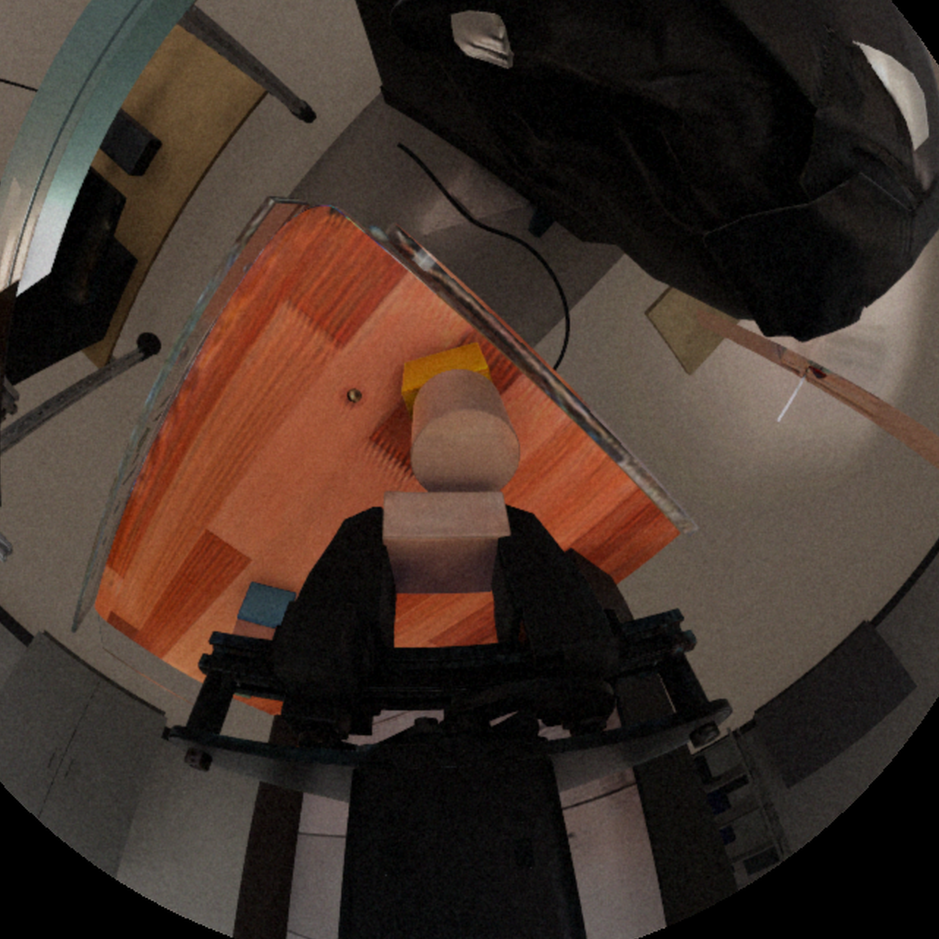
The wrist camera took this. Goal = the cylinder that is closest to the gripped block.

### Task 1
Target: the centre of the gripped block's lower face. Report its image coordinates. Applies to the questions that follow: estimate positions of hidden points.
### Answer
(440, 524)

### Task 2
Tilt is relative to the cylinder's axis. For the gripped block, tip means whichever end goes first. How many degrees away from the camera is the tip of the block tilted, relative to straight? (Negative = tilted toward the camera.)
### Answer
-12°

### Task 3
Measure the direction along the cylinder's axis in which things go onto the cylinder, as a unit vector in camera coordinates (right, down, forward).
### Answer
[-0.03, -0.36, 0.93]

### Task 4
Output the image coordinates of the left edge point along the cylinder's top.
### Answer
(410, 465)

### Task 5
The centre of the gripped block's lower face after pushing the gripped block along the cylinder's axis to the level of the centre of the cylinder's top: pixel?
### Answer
(439, 514)

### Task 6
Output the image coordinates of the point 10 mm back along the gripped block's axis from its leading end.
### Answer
(442, 554)

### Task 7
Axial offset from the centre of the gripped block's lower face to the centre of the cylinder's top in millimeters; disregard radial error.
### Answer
4.3 mm

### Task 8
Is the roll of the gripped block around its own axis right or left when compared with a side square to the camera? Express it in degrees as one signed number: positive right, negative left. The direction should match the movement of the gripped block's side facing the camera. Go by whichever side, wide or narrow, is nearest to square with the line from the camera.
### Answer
6

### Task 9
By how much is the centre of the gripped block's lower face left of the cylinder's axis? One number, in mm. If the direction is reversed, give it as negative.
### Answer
8.6

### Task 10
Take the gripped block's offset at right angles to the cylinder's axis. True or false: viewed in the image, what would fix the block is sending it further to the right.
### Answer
True

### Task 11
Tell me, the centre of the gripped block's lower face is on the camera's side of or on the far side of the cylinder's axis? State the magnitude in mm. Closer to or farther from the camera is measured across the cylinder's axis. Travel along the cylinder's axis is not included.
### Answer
Far side, 17.6 mm

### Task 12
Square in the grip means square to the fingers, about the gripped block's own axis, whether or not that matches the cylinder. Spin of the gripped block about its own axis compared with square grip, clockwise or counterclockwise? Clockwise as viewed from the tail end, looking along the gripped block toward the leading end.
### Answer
Clockwise

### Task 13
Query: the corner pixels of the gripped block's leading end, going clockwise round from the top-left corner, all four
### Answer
(383, 488), (502, 488), (485, 552), (386, 552)

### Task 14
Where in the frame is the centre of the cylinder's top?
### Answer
(466, 459)

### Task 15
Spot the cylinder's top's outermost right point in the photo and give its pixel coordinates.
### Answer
(521, 453)
